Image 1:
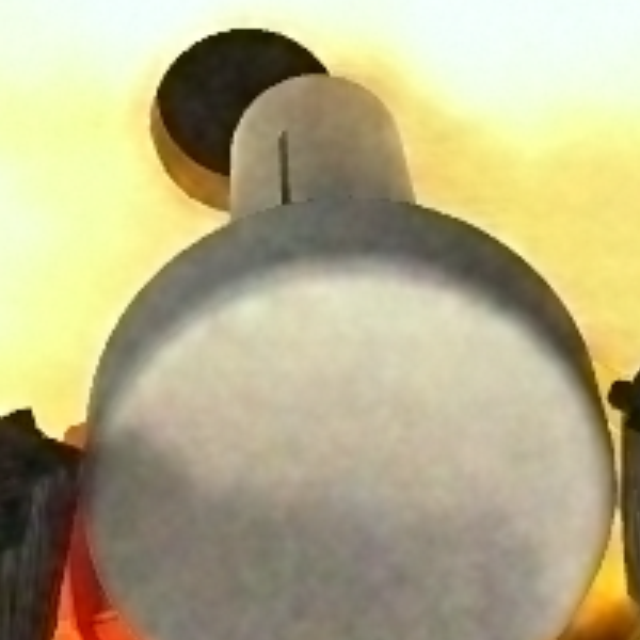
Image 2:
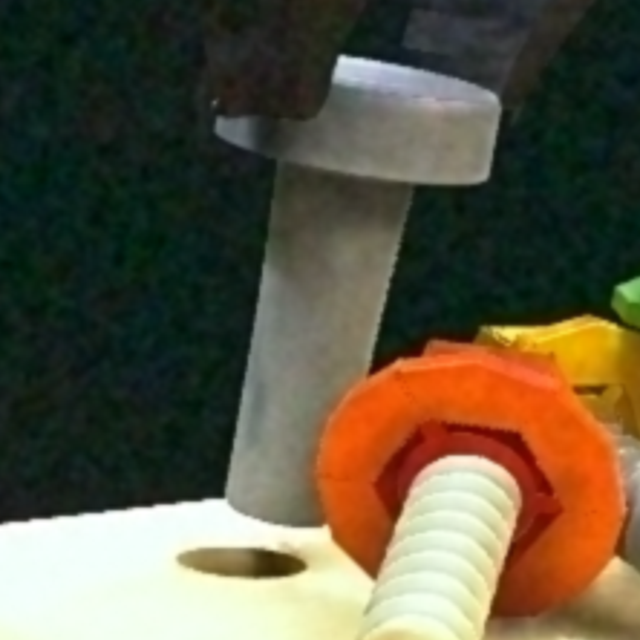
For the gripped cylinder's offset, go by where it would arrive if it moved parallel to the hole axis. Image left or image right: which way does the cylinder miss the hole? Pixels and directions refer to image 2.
Image right

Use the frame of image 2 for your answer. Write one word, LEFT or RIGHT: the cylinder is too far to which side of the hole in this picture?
RIGHT

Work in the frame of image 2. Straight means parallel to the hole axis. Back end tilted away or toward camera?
toward

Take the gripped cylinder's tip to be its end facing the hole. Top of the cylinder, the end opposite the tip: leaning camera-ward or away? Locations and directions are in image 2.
Camera-ward

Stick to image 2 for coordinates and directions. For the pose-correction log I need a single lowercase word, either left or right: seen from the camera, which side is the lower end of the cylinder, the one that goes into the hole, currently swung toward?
left

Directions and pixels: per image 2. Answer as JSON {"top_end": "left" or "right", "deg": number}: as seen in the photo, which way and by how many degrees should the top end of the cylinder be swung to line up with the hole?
{"top_end": "left", "deg": 7}

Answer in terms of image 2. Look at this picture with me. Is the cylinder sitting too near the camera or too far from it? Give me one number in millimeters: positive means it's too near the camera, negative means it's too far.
-3.9 mm

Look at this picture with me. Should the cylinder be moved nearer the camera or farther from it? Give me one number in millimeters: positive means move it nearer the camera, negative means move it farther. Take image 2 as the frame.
+3.9 mm
